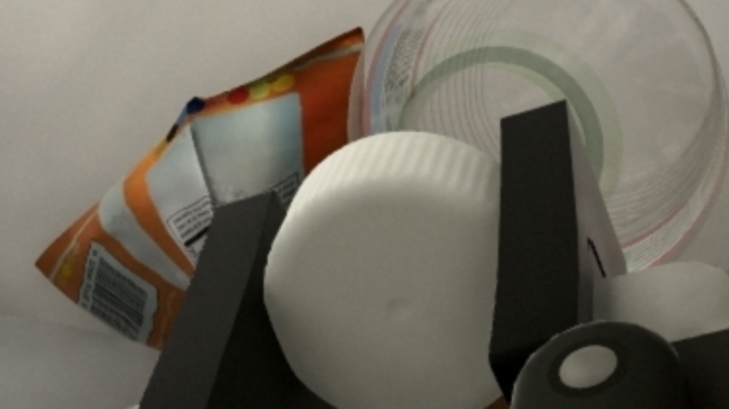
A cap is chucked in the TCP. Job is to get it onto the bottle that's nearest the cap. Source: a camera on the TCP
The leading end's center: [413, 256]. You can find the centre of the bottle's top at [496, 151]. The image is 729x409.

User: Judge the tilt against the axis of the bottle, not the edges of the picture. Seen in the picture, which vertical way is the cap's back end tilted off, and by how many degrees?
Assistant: Down, 15°
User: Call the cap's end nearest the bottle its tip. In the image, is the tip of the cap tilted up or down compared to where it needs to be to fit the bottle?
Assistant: up
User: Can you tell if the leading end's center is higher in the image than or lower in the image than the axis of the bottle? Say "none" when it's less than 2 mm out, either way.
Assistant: lower
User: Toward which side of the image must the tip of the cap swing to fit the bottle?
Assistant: Right
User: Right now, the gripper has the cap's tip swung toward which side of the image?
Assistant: Left
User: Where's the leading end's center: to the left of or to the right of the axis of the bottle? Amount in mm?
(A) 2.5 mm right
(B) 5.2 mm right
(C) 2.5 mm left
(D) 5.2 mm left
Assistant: C
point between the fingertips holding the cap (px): [424, 235]
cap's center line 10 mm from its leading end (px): [400, 303]
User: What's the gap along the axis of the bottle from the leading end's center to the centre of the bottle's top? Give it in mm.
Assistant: Hard to tell from nearly end-on: probably 33 to 50 mm. A side view would help.
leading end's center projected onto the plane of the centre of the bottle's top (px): [478, 200]
